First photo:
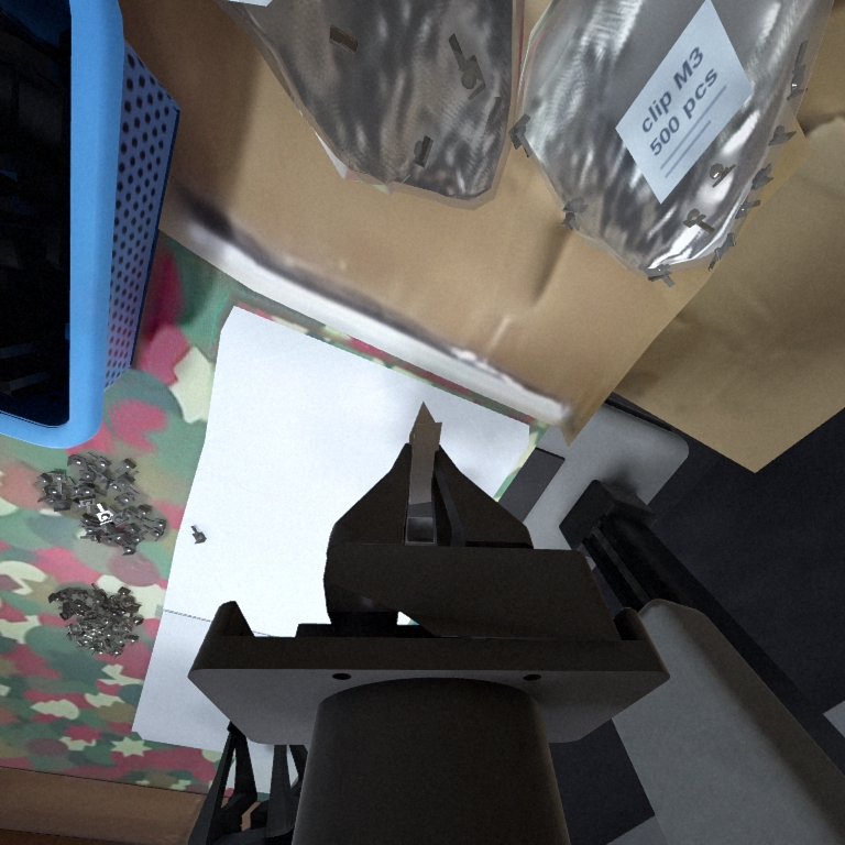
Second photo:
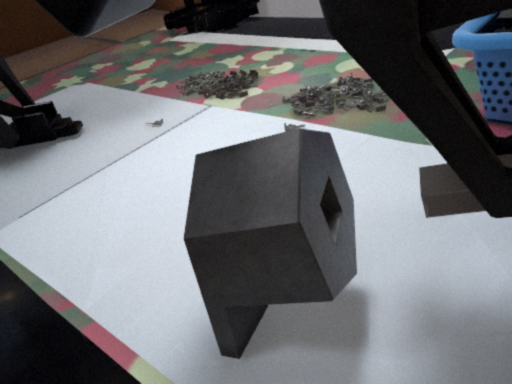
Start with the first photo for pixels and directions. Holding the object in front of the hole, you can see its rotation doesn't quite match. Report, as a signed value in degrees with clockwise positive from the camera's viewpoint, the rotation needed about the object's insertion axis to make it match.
+12 degrees

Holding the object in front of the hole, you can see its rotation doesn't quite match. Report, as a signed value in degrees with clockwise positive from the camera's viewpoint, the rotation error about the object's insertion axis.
-12 degrees

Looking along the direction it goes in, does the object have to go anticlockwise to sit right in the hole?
No

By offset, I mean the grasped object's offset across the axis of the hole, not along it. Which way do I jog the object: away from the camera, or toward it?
toward

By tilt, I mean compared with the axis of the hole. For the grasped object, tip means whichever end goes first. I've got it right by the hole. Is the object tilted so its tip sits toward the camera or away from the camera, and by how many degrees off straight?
Tip toward the camera, 2°

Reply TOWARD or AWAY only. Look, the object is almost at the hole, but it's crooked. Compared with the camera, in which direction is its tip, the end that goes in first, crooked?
TOWARD

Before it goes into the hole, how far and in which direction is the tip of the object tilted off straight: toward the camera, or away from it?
2° toward the camera

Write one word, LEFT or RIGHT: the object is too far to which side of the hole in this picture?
LEFT

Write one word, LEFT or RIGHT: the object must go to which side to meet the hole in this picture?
RIGHT
